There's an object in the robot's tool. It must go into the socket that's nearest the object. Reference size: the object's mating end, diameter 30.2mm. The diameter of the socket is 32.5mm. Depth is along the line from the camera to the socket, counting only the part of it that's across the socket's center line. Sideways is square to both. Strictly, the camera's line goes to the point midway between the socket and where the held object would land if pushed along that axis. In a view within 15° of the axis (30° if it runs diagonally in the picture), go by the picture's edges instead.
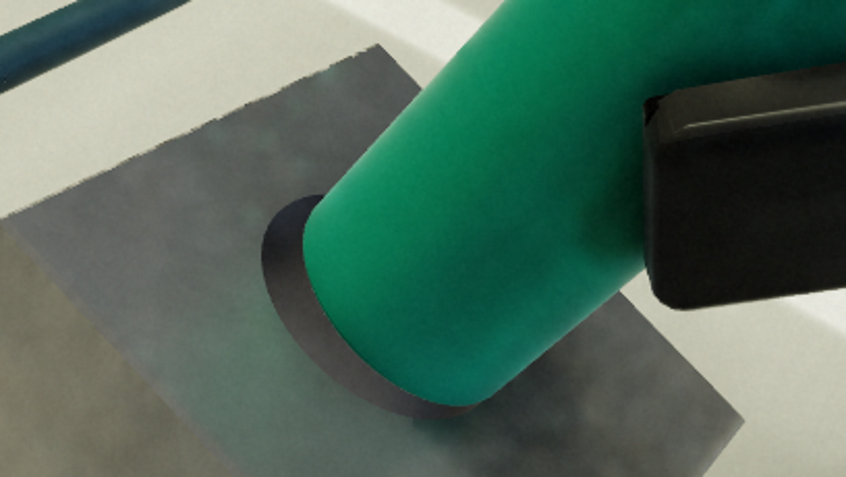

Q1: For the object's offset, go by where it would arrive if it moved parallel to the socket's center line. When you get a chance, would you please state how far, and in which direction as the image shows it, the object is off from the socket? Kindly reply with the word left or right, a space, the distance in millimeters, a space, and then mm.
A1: right 1.7 mm
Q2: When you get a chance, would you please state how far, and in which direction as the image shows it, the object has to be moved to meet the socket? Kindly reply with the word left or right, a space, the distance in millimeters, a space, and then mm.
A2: left 1.7 mm
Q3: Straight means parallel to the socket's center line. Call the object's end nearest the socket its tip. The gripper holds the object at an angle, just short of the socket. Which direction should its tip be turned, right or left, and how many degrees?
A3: Right, 3.8 degrees
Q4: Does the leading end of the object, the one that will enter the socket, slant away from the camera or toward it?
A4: toward
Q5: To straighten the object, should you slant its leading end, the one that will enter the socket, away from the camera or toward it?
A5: away
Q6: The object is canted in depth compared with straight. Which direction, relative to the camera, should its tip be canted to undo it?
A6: Away from the camera
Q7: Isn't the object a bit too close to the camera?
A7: No
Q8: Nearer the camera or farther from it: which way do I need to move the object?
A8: Nearer the camera.
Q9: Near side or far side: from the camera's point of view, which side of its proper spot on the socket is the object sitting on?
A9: Far side
